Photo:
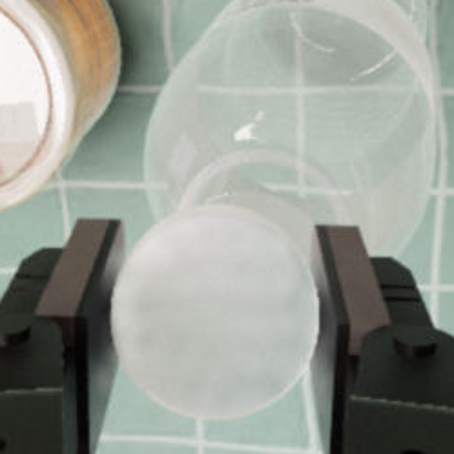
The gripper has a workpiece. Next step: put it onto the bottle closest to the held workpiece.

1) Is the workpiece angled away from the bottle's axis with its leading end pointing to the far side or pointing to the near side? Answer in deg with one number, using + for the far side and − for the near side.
20
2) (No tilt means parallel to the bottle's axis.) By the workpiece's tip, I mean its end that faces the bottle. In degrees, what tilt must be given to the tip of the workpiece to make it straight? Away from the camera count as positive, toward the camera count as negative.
-20°
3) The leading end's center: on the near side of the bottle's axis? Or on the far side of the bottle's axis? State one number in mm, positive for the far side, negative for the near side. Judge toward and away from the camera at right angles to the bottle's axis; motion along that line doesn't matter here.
3.5
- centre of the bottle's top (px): (250, 267)
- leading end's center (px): (215, 301)
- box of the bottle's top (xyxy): [171, 191, 332, 338]
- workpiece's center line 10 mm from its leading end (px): (215, 313)
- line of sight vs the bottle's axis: 27°
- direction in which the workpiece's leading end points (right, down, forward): [0.00, -0.03, 1.00]
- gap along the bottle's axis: 8.0 mm
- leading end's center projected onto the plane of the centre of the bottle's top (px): (224, 278)
